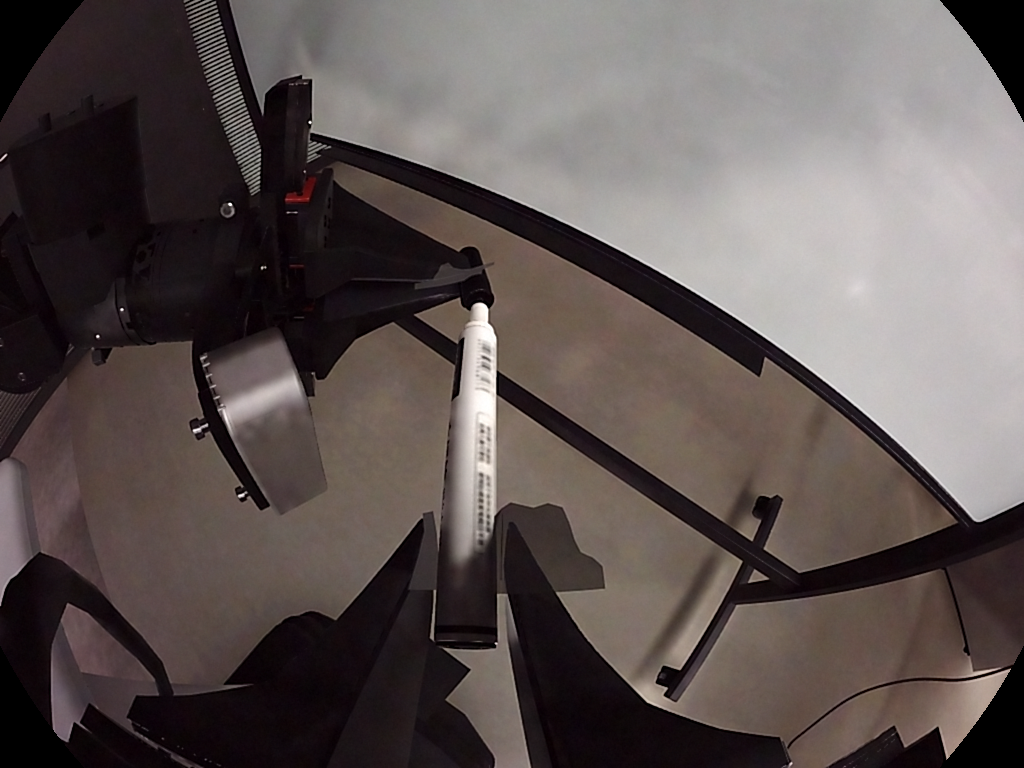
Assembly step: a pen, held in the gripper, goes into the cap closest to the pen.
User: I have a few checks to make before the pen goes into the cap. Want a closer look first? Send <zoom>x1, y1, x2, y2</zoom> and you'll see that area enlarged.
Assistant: <zoom>430, 260, 530, 360</zoom>
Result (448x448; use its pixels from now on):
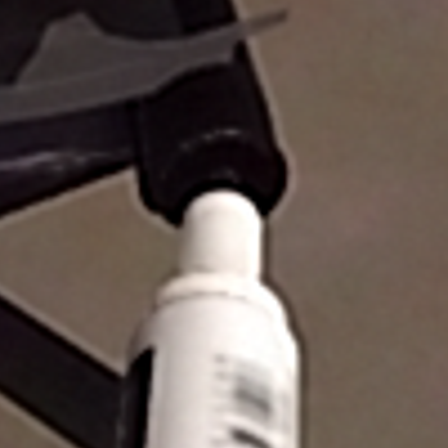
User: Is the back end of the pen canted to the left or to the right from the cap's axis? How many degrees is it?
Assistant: left, 10 degrees
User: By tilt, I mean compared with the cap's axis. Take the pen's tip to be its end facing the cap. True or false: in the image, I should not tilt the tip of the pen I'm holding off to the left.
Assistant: False
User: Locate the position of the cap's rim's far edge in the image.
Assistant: (229, 225)
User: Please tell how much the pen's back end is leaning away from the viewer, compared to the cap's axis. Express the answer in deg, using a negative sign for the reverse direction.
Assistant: -8
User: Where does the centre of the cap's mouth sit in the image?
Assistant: (219, 185)
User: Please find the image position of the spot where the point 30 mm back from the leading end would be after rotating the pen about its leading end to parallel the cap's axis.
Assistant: (277, 401)
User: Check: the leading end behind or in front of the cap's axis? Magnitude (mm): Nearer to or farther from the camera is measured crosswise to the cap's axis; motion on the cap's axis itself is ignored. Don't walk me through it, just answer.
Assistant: in front, 4.3 mm
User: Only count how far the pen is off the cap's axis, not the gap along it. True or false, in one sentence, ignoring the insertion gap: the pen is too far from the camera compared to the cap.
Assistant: False, it is not too far from the camera.
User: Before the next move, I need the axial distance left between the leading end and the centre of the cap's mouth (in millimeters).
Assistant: 3.1 mm
